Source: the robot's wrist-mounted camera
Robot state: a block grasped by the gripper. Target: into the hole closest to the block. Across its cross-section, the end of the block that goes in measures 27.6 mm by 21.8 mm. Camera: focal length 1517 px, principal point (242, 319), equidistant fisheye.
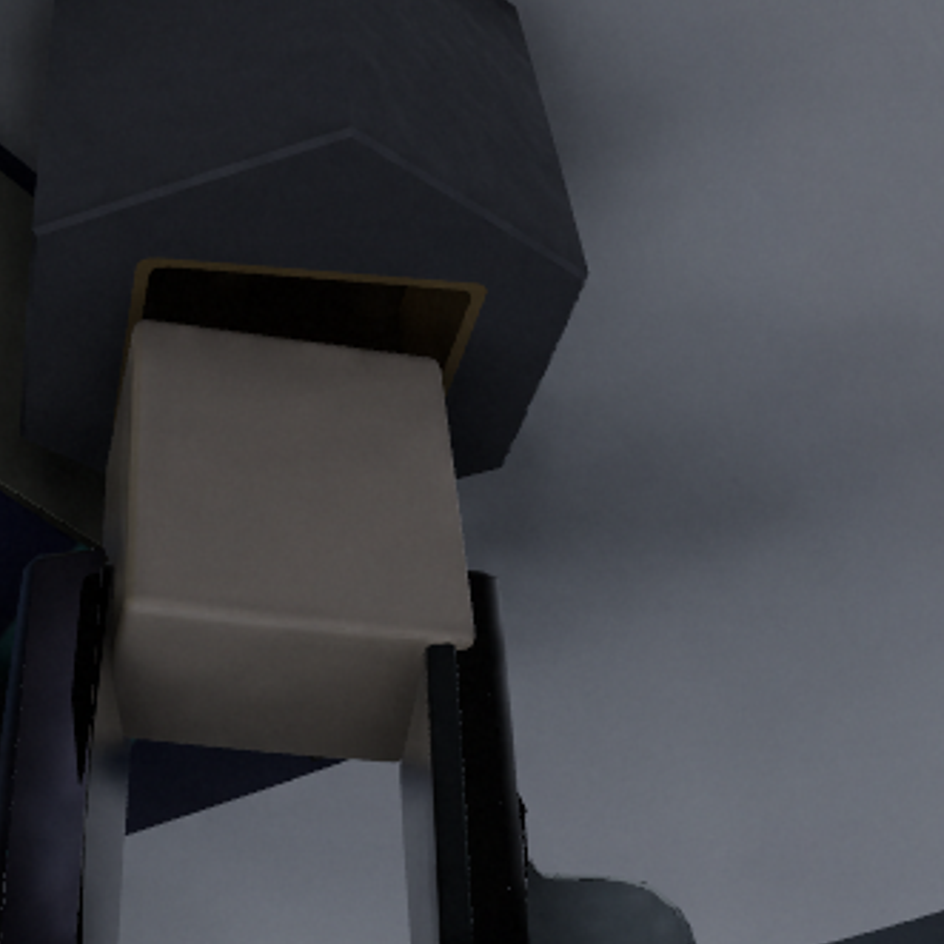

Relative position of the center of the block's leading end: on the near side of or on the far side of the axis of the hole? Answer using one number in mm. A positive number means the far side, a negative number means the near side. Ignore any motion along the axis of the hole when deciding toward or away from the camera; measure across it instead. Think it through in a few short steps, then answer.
Leading end at (266, 413), hole at (291, 363)
Gap along the axis ≈ 4.3 mm
Pushed straight in, it lands at (264, 376)
Its miss has a component of 10.8 px to the far side
Scale that way ≈ 6.98 px/mm
Offset = 10.8 / 6.98 = 1.5 mm
Answer: 1.5
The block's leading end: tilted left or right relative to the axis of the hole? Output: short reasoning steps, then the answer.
Leading end at (266, 413)
20 mm back along its center line: (264, 599)
If it were straight, that would be at (277, 601)
The difference has a component of 12.9 px left
At about 12.08 px/mm, that's 12.9 / 12.08 = 1.1 mm
Its rear end leans asin(1.1 / 20) = 3° that way, so its leading end points right
Answer: Right
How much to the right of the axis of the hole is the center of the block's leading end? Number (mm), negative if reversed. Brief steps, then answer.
Leading end at (266, 413), hole at (291, 363)
Gap along the axis ≈ 4.3 mm
Pushed straight in, it lands at (264, 376)
Its miss has a component of 27.9 px left
Scale that way ≈ 10.83 px/mm
Offset = 27.9 / 10.83 = 2.6 mm
Answer: -2.6
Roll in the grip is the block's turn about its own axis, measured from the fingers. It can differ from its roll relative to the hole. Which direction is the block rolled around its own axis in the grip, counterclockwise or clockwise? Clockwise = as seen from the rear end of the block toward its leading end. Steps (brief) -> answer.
Across its leading end, its midline runs from (119, 393) to (410, 431)
Square in the fingers, that would run from (119, 413) to (415, 412)
So it's rolled about 12° clockwise
Answer: Clockwise
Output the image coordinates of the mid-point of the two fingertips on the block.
(266, 624)
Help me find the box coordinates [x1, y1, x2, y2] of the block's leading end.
[106, 312, 442, 499]
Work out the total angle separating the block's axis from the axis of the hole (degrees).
3
